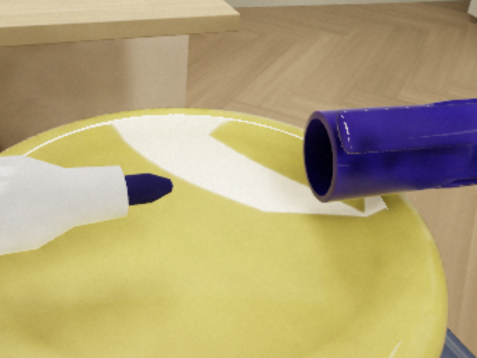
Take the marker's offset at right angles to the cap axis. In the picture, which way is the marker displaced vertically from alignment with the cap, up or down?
Down

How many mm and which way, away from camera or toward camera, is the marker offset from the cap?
6 mm toward the camera.

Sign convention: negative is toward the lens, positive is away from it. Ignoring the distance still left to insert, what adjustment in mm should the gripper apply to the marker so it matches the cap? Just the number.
6

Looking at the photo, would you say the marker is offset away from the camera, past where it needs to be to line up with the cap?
No

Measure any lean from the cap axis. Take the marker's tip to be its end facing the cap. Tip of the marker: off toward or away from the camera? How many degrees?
Away, 10°

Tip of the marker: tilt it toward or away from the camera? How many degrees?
Toward, 10°

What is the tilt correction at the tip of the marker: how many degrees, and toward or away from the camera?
10° toward the camera
